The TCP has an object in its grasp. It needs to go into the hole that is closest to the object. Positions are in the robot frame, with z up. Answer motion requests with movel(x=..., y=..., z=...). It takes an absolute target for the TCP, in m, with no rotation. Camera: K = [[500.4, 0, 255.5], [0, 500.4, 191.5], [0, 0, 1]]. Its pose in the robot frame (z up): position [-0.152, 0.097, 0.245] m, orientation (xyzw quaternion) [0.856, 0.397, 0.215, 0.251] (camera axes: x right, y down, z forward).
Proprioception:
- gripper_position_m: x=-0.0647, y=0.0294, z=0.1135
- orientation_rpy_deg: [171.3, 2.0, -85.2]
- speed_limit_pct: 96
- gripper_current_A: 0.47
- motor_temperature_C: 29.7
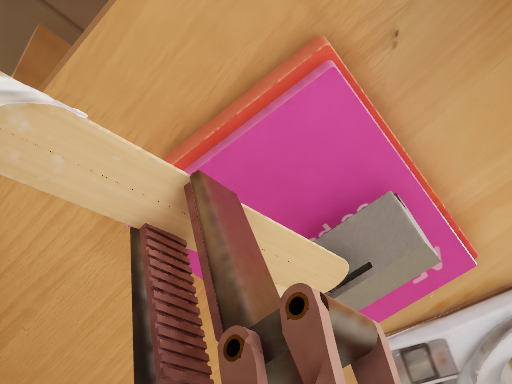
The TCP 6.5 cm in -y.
movel(x=-0.0647, y=-0.0356, z=0.1135)

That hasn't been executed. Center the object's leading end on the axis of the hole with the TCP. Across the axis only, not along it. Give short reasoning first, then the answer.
Now at x=-0.0647, y=0.0294, z=0.1135
Move by x=-0.0008, y=0.0042, z=-0.0026
x: -0.0647 - 0.0008 = -0.0655
y: 0.0294 + 0.0042 = 0.0336
z: 0.1135 - 0.0026 = 0.1109
Answer: movel(x=-0.0655, y=0.0336, z=0.1109)
